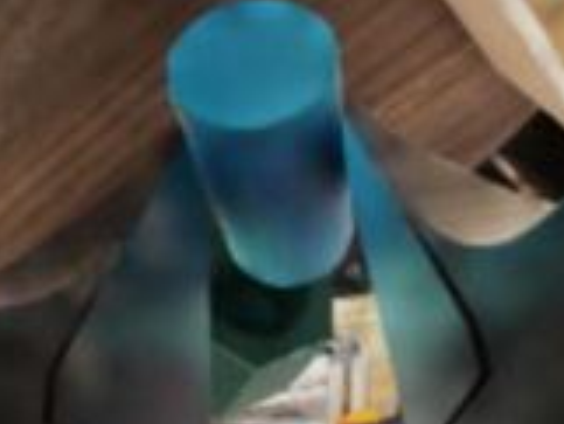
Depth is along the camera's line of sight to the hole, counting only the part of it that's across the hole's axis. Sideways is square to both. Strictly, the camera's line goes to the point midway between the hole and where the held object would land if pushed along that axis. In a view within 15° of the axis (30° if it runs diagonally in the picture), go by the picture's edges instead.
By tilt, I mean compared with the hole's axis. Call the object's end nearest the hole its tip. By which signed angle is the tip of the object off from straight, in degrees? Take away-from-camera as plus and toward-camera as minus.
+14°

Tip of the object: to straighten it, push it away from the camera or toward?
Toward

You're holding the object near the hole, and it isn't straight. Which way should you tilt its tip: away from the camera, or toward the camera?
toward

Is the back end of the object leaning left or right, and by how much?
Left, 19°

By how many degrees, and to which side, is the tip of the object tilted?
19° to the right
